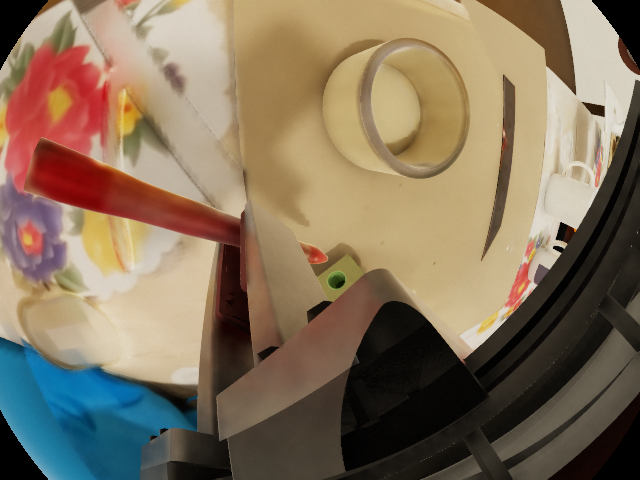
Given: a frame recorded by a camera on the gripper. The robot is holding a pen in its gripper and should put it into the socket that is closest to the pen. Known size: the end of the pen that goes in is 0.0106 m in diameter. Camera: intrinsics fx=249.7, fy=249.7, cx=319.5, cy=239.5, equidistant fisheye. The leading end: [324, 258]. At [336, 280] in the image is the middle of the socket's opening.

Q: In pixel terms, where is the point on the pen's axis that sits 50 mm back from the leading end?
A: [279, 245]

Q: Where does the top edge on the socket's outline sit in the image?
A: [336, 271]

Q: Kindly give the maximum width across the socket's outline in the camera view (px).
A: 18 px

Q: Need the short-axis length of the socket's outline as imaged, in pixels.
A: 16 px

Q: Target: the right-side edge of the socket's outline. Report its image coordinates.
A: [345, 279]

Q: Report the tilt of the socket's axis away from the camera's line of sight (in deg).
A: 24.8 degrees

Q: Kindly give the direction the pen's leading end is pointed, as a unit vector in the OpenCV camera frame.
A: [0.43, 0.19, 0.89]

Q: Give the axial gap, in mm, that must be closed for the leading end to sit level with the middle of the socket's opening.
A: 32.0 mm

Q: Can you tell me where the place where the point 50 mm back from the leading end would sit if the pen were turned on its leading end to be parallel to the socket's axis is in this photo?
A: [291, 215]

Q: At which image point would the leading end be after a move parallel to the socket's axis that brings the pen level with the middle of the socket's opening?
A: [338, 276]

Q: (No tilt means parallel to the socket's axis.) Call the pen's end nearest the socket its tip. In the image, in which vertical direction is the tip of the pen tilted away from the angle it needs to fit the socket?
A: Up

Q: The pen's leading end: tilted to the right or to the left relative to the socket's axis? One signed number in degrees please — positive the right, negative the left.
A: 6.8

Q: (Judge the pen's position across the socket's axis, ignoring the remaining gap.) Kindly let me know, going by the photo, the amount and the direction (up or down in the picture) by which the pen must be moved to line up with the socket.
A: Down, 3.1 mm

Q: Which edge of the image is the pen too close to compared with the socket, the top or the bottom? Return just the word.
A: top
